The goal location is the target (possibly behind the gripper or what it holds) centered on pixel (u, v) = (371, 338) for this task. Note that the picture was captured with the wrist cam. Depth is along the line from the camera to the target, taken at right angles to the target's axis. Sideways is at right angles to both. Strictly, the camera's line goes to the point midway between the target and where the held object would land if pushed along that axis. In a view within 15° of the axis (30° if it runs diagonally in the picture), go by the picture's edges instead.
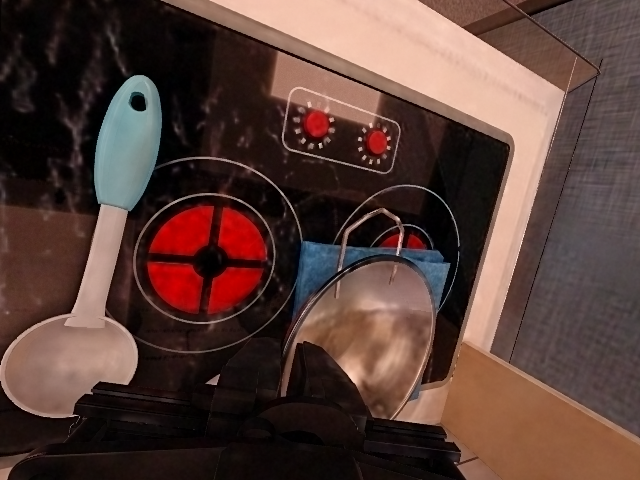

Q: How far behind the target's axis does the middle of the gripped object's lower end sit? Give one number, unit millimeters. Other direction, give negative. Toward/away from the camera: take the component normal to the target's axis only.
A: -32
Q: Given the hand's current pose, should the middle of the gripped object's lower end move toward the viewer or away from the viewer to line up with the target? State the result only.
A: away
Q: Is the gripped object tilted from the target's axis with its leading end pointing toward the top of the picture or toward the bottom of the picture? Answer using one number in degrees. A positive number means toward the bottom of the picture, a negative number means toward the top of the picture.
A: +6
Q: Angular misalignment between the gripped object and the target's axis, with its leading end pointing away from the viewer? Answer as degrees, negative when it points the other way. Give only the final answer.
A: -5
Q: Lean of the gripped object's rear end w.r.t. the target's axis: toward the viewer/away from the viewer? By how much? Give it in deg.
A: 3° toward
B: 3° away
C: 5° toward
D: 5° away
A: D
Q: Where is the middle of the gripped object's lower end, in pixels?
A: (332, 332)
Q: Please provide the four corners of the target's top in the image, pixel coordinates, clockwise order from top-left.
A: (306, 243), (453, 255), (417, 405), (273, 439)
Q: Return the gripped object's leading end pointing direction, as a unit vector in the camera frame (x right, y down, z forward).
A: [-0.58, -0.20, 0.79]
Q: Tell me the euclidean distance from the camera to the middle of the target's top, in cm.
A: 20.8 cm
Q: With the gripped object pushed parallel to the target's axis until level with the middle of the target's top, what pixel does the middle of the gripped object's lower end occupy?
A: (327, 327)
